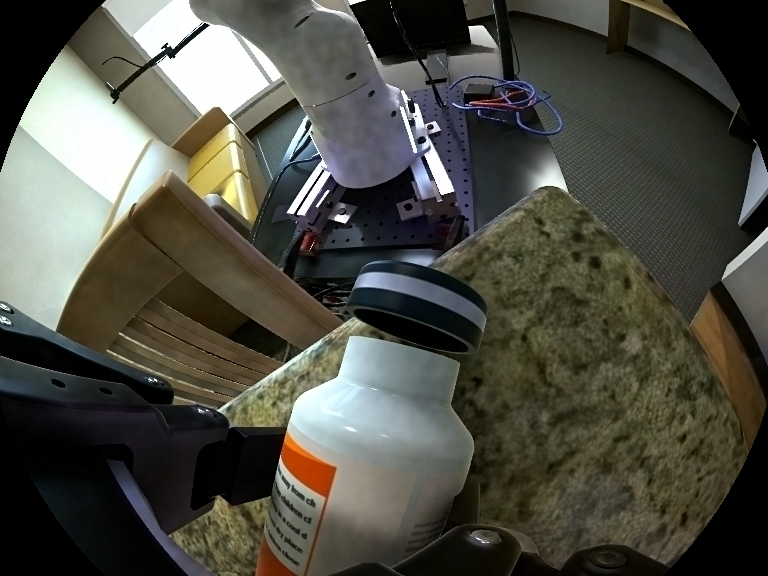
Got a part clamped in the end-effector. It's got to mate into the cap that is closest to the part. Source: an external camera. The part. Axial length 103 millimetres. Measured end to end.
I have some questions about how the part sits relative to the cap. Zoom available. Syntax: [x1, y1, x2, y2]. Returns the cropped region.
[150, 156, 570, 576]
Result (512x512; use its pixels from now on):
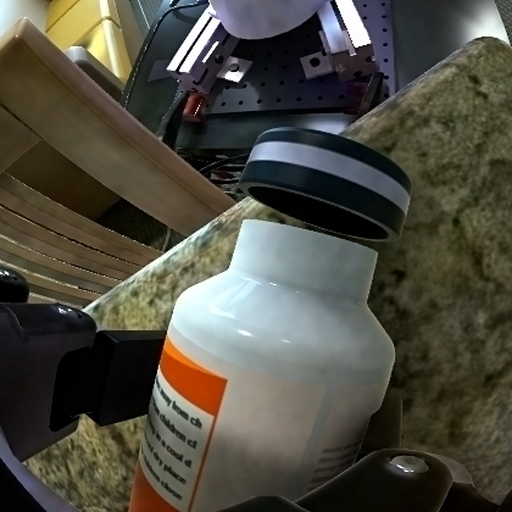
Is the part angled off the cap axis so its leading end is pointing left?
Yes
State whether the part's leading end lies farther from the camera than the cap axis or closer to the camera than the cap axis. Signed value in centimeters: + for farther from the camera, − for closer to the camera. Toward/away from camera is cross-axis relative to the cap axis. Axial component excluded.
-0.1
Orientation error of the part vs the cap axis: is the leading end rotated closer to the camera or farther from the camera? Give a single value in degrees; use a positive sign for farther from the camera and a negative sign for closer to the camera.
1
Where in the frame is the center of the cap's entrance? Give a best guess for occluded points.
(317, 215)
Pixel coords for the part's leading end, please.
(309, 239)
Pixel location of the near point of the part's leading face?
(312, 230)
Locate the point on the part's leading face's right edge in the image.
(376, 254)
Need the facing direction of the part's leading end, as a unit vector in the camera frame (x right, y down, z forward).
[0.26, -0.92, 0.31]
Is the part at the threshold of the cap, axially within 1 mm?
No
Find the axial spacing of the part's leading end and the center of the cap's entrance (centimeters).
0.6
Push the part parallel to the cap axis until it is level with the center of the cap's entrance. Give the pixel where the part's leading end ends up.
(318, 215)
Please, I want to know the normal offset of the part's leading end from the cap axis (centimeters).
0.1
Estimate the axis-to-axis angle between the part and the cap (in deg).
5
